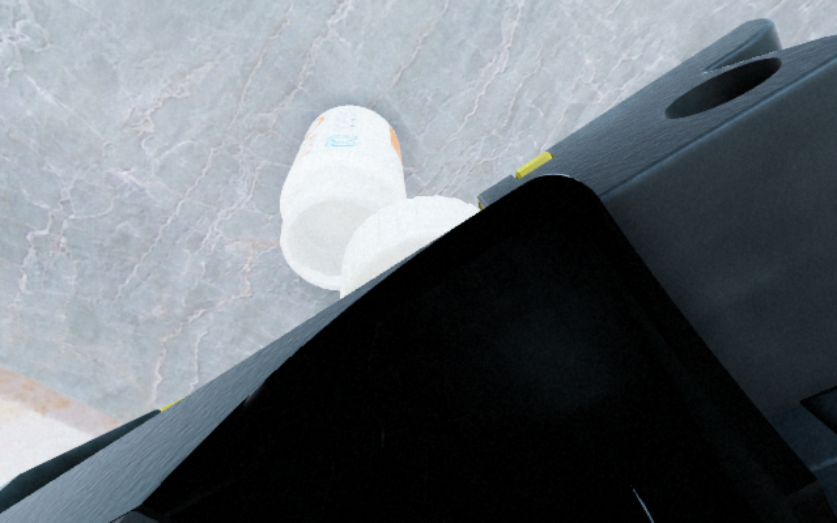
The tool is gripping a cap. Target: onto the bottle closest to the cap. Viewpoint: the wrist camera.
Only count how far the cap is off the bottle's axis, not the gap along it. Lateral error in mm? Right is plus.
24 mm
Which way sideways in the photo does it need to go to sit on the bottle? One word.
left
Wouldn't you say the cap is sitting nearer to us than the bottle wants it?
Yes
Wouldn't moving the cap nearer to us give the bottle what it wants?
No
